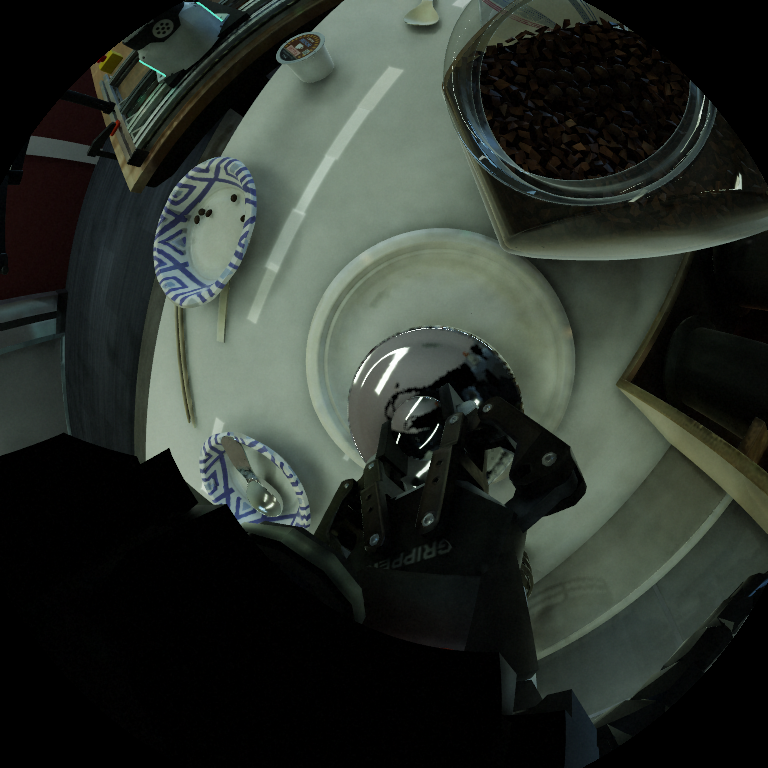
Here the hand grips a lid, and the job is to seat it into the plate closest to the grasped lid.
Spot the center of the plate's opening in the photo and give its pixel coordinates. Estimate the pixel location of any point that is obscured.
(440, 374)
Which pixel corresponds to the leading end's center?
(434, 414)
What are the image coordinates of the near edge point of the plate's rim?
(445, 242)
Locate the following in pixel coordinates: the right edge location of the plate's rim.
(562, 382)
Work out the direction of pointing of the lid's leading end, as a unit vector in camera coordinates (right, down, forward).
[0.34, -0.15, 0.93]
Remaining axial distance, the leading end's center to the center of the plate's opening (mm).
Can't tell exactly from nearly end-on: roughly 12 to 36 mm. A look from the side would help.
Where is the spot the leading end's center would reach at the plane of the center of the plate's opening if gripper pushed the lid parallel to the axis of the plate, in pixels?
(435, 405)
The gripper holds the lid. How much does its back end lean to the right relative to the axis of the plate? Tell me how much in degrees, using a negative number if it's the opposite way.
-9
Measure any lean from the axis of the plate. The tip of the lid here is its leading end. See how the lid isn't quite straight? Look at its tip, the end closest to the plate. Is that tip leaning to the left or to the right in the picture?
Right
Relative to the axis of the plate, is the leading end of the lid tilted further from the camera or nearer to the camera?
Further
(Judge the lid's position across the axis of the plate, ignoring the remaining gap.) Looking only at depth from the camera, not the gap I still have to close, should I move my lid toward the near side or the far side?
Toward the near side.
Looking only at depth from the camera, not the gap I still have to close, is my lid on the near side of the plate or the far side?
It's on the far side.
